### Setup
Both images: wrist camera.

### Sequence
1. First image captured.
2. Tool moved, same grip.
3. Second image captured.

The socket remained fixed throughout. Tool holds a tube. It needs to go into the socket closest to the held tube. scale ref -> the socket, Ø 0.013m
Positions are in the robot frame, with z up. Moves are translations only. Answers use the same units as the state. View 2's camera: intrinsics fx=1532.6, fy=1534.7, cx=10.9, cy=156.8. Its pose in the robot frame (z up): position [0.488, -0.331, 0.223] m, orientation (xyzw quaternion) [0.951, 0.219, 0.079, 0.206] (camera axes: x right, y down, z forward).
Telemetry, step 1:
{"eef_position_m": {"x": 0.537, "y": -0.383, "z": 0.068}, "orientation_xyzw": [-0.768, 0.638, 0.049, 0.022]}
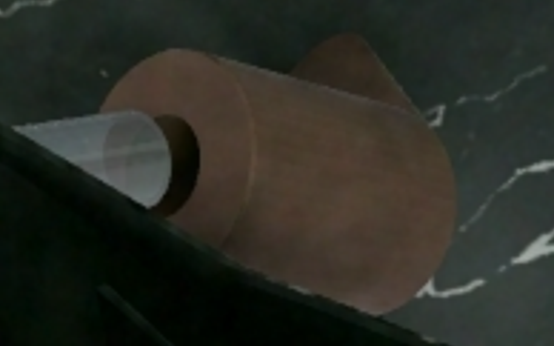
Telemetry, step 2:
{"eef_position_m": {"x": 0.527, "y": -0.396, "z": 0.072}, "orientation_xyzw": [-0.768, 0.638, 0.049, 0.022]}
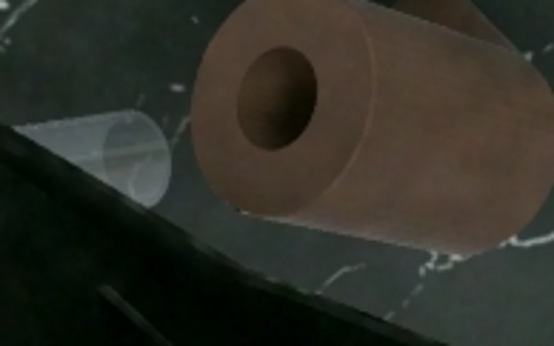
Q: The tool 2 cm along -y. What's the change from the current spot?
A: {"x": 0.000, "y": -0.020, "z": 0.000}
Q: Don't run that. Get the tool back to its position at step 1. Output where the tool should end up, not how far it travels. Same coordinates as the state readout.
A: {"x": 0.537, "y": -0.383, "z": 0.068}
